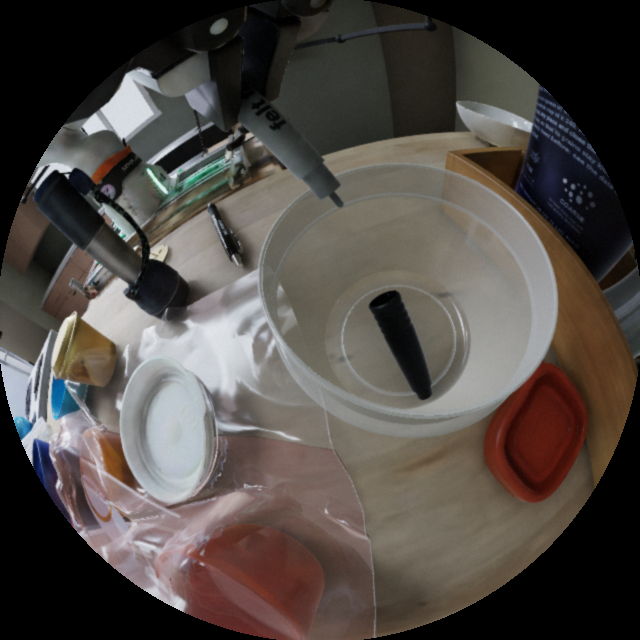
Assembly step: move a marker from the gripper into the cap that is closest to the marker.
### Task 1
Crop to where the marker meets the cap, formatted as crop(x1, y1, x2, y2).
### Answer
crop(290, 160, 510, 380)
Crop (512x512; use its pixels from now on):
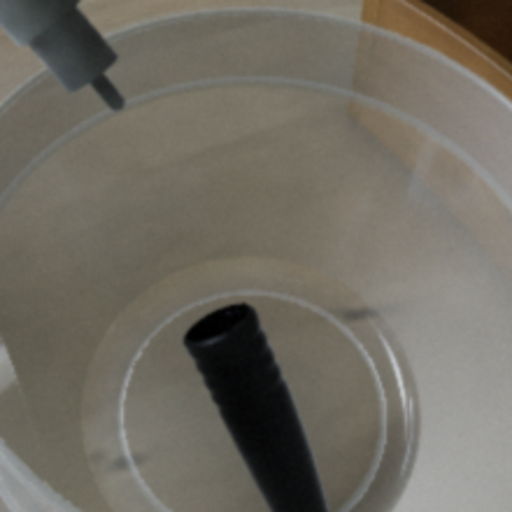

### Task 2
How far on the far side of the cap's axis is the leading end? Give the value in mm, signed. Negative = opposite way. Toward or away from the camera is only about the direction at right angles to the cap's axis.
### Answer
4.3

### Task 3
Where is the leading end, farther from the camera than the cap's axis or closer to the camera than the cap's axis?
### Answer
Farther

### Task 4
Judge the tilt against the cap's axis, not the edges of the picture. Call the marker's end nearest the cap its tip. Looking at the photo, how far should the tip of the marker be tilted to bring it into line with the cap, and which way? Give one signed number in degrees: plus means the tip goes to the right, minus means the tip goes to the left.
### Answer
-7°

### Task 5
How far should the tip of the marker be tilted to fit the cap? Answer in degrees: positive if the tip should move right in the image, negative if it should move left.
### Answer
-7°

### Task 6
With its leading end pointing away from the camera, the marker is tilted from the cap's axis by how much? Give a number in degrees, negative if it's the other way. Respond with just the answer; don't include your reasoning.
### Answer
22

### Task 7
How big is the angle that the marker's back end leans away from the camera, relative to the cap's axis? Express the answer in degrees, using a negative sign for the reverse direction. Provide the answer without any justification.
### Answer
-22

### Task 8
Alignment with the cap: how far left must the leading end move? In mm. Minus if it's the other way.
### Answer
2.8

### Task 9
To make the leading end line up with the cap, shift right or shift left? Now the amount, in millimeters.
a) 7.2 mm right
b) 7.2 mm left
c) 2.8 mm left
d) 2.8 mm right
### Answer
c

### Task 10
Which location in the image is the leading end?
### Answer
(121, 109)

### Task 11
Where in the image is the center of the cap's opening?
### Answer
(217, 322)

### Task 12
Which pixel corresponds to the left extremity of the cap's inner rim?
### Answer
(185, 338)

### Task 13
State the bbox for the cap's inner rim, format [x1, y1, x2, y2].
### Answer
[186, 304, 249, 341]

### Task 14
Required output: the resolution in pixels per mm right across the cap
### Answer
6.4

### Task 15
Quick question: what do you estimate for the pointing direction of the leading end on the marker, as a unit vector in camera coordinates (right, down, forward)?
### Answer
[0.62, 0.56, 0.55]

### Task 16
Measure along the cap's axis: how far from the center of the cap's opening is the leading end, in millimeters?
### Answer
35.1 mm

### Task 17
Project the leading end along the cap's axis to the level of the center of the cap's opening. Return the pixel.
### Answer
(229, 307)
